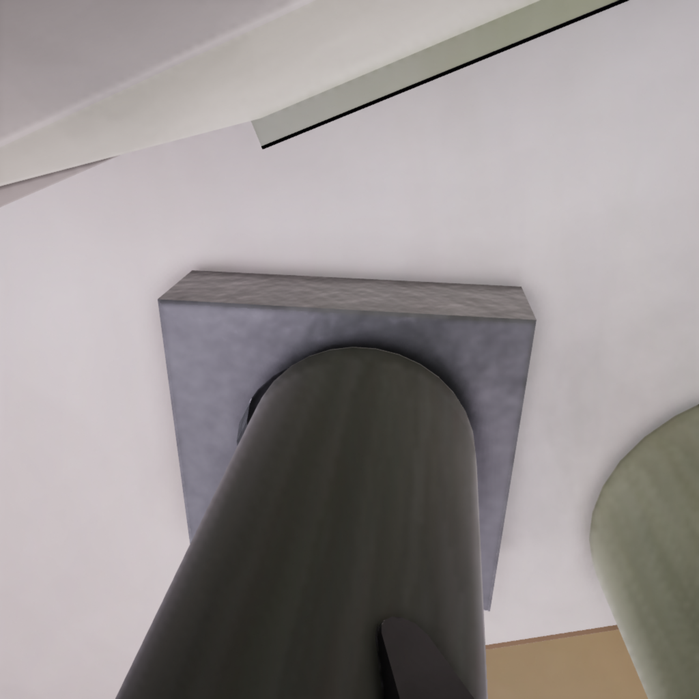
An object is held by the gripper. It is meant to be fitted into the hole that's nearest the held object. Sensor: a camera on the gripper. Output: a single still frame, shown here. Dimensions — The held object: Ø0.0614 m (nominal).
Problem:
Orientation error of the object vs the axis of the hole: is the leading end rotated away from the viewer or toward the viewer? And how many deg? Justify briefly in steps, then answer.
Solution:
Leading end at [362, 445]
50 mm back along its center line: [334, 581]
If it were straight, that would be at [338, 584]
The difference has a component of 2.4 px toward the viewer
At about 3.6 px/mm, that's 2.4 / 3.6 = 0.7 mm
Its tail end leans asin(0.7 / 50) = 1° that way, so its leading end points away from the viewer
So: Away, 1°

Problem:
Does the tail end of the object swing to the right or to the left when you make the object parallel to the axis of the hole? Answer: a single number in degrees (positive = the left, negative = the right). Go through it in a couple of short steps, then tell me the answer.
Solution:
Leading end at [362, 445]
50 mm back along its center line: [334, 581]
If it were straight, that would be at [338, 584]
The difference has a component of 4.2 px to the left
At about 4.94 px/mm, that's 4.2 / 4.94 = 0.9 mm
Its tail end leans asin(0.9 / 50) = 1° that way, so its leading end points to the right
So: -1

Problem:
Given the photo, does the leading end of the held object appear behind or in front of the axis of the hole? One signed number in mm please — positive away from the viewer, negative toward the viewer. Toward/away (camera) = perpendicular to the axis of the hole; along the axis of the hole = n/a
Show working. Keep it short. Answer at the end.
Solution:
Leading end at [362, 445], hole at [349, 459]
Gap along the axis ≈ 2.4 mm
Pushed straight in, it lands at [362, 440]
Its miss has a component of 21.4 px toward the viewer
Scale that way ≈ 2.9 px/mm
Offset = 21.4 / 2.9 = 7.4 mm
So: -7.4
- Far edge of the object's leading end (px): [346, 529]
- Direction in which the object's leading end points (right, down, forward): [0.13, -0.40, 0.91]
